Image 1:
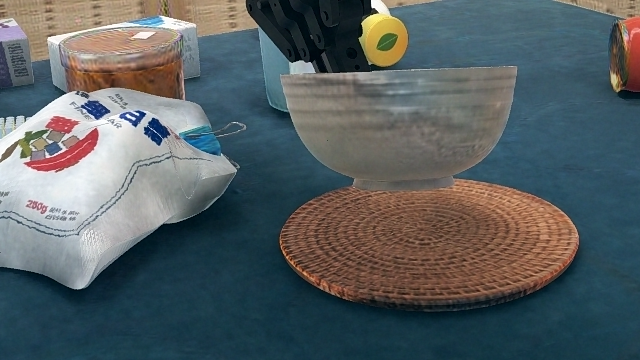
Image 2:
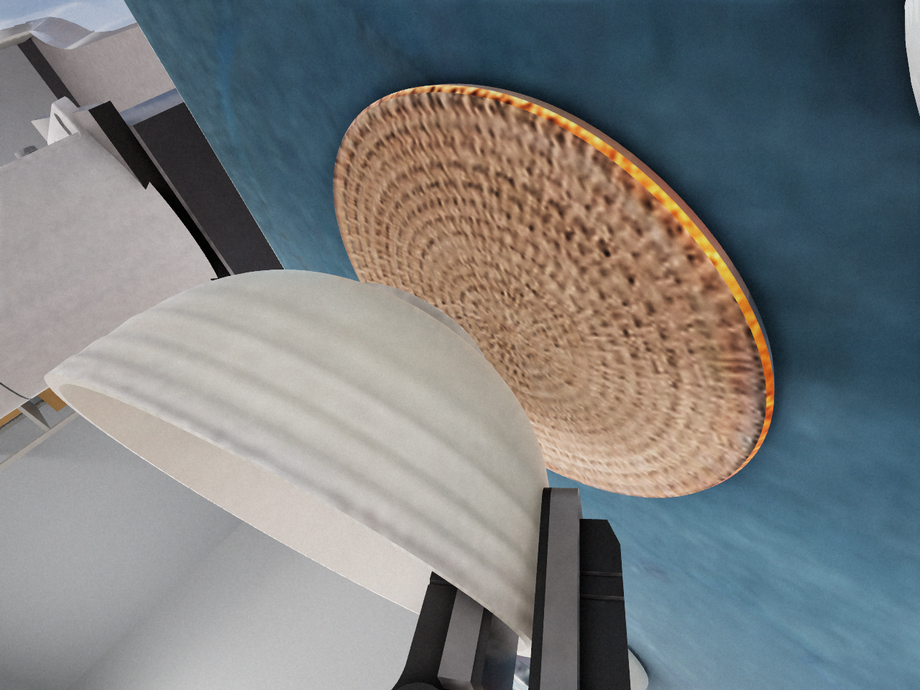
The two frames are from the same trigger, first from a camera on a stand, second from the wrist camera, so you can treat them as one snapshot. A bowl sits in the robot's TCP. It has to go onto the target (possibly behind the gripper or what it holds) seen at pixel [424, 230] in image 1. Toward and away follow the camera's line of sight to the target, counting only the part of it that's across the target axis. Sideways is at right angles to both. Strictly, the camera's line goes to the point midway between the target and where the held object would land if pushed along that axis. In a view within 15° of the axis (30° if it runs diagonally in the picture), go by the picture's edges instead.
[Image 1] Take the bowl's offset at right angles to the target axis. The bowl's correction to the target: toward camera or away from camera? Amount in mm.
Away from camera, 14.0 mm.
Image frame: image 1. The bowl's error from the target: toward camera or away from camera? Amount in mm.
Toward camera, 14.0 mm.
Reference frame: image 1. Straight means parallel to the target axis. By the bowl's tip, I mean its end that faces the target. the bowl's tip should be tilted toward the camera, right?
no
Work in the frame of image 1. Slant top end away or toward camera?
toward
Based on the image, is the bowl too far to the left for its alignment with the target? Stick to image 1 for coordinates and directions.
Yes
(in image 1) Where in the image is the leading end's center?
(403, 185)
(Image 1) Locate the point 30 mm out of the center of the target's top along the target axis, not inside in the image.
(424, 176)
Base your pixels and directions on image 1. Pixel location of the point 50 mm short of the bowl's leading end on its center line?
(400, 85)
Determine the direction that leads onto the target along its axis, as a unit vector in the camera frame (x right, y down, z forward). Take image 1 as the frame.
[0.04, 0.93, 0.35]
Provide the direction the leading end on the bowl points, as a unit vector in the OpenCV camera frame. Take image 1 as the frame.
[0.04, 0.99, 0.10]
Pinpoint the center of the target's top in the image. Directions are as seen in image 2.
(501, 328)
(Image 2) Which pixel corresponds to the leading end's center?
(409, 345)
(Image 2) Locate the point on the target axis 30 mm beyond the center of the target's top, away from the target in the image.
(442, 389)
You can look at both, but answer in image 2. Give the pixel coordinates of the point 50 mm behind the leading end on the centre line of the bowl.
(311, 503)
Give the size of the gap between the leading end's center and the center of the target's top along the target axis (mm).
30.7 mm
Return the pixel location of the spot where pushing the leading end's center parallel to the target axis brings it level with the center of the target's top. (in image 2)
(474, 285)
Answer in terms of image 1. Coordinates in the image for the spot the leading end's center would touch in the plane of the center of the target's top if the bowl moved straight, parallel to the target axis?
(404, 241)
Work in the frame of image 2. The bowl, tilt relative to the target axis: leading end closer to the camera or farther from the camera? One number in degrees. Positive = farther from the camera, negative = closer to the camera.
5
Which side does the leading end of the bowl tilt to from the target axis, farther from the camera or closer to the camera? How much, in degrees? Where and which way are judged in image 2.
farther, 5°
